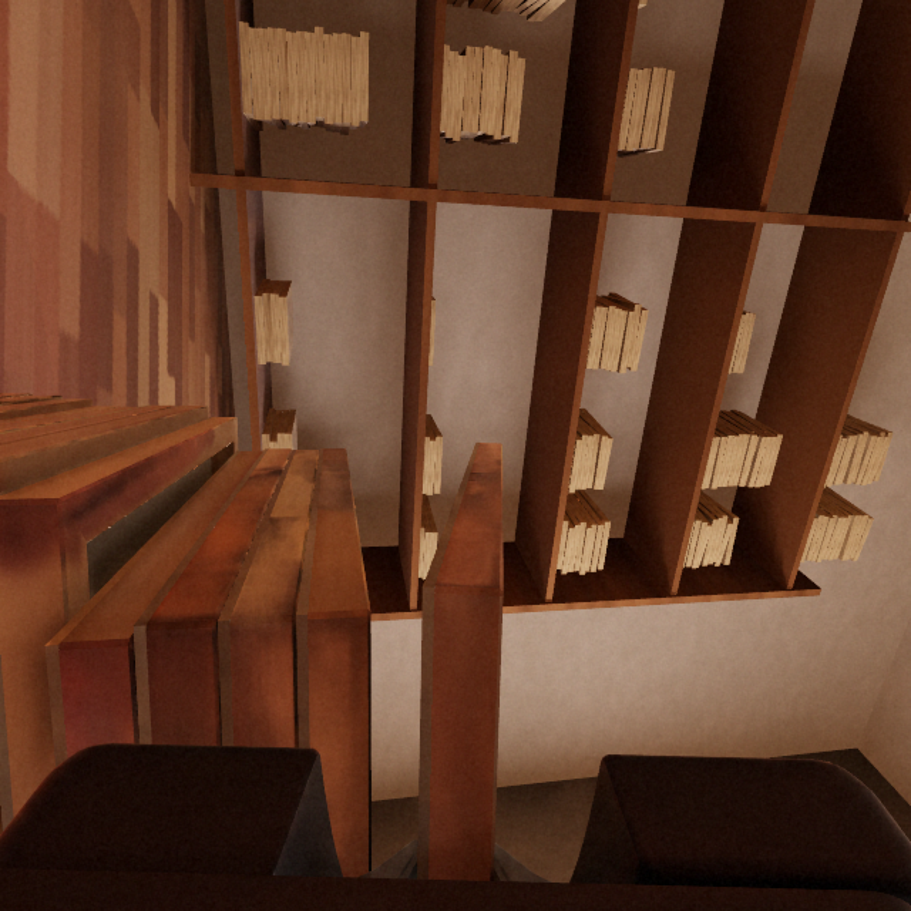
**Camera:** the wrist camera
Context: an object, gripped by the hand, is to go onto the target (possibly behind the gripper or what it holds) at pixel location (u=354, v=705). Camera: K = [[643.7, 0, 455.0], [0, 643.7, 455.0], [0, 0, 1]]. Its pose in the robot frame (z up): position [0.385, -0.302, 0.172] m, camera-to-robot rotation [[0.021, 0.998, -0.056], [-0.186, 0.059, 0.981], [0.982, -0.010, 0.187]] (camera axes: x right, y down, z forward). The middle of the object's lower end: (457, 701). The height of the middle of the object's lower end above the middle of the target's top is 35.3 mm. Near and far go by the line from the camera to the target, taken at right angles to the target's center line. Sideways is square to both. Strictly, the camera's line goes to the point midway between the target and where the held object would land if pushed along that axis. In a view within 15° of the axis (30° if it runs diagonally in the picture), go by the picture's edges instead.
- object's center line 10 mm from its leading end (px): (485, 703)
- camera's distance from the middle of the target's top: 25.8 cm
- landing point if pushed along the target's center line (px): (355, 710)

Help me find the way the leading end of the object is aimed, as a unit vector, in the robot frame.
[-0.06, 0.25, -0.97]

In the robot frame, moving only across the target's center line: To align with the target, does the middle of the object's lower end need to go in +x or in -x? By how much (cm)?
+x, 0.43 cm

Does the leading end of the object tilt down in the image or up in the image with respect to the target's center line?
up

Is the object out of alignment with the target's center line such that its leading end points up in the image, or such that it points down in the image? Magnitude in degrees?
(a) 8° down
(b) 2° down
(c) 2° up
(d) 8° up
d

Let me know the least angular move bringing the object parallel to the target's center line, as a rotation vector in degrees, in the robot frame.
[-14, -3, 0]

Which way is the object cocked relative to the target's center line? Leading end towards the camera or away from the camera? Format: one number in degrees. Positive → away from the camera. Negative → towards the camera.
13

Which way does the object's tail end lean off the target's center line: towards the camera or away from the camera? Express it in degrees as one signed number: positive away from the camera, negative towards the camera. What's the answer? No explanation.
-13

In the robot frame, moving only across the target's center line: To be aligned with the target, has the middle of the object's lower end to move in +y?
yes

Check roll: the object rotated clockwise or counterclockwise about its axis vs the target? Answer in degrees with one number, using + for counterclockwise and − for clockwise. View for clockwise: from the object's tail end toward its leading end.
-1

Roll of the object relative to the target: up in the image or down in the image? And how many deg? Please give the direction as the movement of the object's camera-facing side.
up, 1°

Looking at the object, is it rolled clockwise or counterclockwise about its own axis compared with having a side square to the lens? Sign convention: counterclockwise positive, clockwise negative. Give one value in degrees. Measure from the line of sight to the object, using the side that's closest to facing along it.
28

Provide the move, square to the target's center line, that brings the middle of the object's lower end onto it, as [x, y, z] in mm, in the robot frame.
[4.3, 18.3, 0.0]
